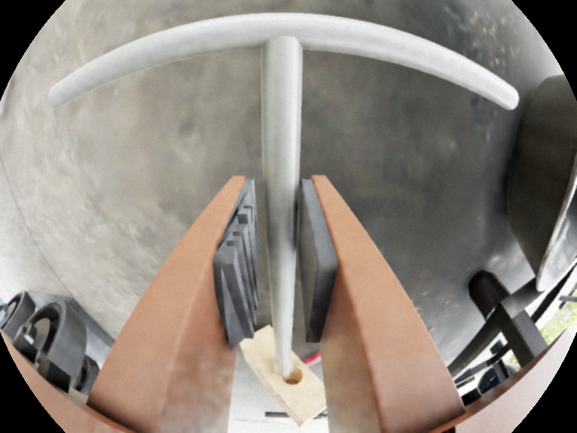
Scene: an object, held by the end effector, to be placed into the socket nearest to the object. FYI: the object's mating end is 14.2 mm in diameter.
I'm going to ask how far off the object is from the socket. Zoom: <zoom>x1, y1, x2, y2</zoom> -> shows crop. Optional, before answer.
<zoom>230, 330, 330, 430</zoom>
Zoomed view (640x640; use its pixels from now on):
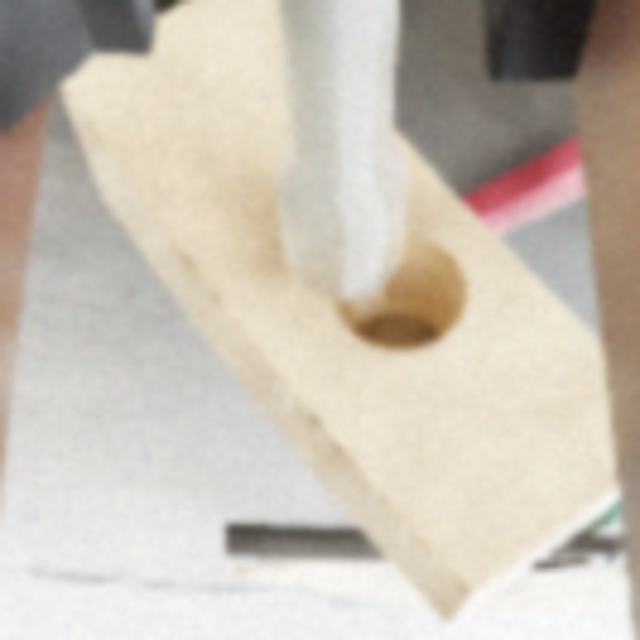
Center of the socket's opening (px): (400, 291)
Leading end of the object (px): (342, 248)
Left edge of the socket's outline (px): (332, 290)
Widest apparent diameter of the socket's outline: 134 px
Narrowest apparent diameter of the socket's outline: 115 px
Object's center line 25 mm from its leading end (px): (341, 182)
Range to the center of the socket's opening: 18.8 cm
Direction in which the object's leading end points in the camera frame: [-0.01, 0.86, 0.52]
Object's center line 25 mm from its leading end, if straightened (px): (339, 175)
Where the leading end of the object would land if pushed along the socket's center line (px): (343, 259)
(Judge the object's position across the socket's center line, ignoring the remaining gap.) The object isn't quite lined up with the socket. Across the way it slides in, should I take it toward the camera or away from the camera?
toward
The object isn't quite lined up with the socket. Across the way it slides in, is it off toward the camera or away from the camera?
away
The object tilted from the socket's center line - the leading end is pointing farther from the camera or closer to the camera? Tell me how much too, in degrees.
2.0° farther
